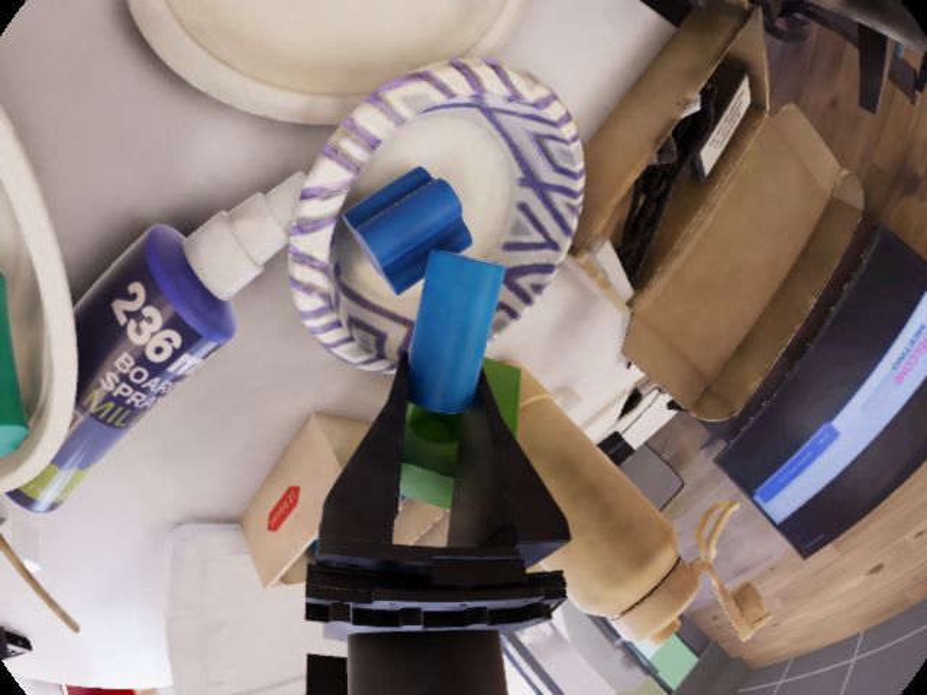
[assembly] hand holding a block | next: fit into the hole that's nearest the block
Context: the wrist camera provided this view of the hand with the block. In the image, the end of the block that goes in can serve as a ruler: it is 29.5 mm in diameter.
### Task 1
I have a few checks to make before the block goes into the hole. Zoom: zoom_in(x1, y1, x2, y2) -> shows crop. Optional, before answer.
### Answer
zoom_in(210, 240, 530, 560)
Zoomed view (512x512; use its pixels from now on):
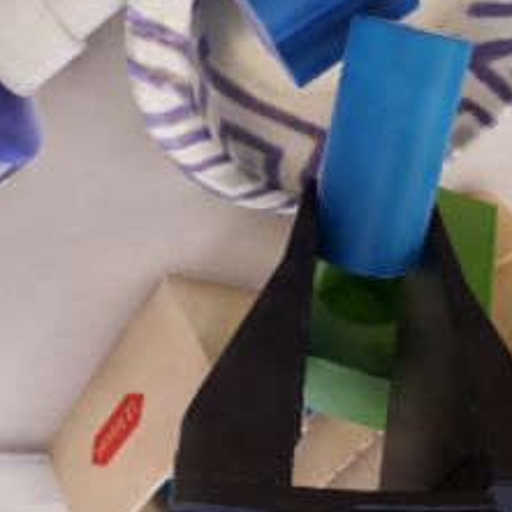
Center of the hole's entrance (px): [364, 286]
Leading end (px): [362, 251]
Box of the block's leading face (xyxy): [306, 228, 417, 277]
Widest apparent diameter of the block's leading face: 113 px
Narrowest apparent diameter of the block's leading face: 44 px
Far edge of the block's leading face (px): [371, 232]
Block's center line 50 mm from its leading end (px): [405, 62]
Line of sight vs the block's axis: 67°
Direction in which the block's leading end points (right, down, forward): [-0.22, 0.94, 0.26]
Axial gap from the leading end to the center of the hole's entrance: 28 mm
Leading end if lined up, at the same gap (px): [387, 220]
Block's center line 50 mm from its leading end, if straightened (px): [416, 87]
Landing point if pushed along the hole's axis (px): [340, 317]

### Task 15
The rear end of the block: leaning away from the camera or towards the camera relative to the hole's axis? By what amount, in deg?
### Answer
Away, 20°

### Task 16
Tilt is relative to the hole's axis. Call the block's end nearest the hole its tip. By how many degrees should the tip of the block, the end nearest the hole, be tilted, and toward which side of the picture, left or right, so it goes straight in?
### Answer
5° to the left

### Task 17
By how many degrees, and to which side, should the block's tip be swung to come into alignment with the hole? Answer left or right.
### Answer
5 degrees, left

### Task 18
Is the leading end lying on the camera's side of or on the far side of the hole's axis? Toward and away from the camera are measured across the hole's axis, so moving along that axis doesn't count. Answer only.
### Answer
Camera's side
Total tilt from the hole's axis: 21°
